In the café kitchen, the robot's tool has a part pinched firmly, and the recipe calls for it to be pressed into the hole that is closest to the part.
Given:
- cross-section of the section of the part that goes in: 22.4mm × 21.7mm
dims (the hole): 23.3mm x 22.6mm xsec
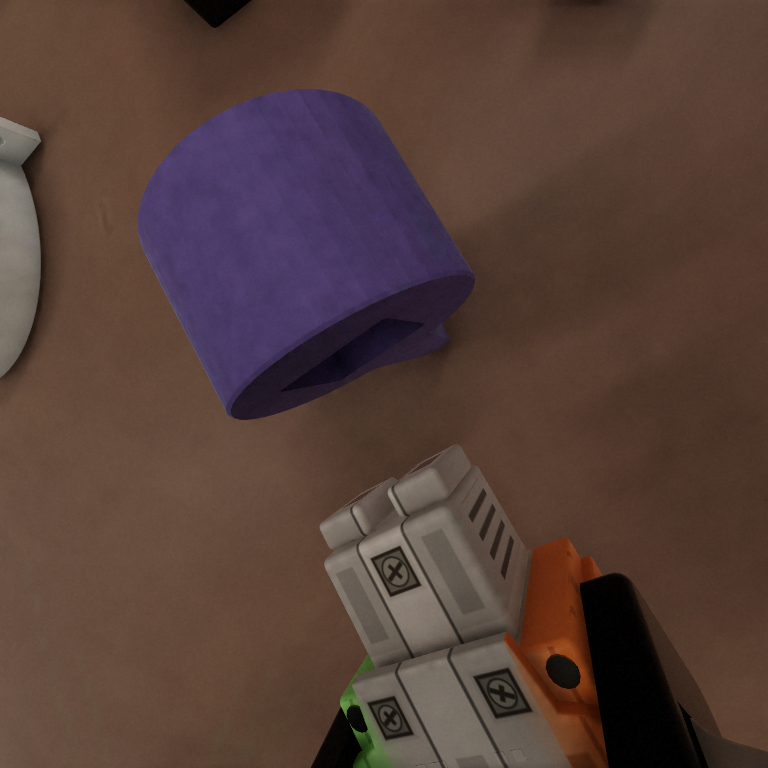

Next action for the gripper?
Shift the part 6 mm right and 6 mm away from the camera. Then guide it straight in.
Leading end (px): (390, 481)
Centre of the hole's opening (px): (358, 355)
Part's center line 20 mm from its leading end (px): (452, 595)
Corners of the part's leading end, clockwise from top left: (315, 526), (360, 492), (459, 441), (432, 466)
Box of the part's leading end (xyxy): [315, 441, 459, 526]
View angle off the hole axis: 78 degrees
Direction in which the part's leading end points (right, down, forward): [-0.49, -0.86, 0.13]
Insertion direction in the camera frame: [-0.49, -0.87, 0.11]
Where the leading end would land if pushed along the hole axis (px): (325, 364)
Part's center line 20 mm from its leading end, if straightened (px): (452, 594)
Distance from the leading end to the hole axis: 9 mm
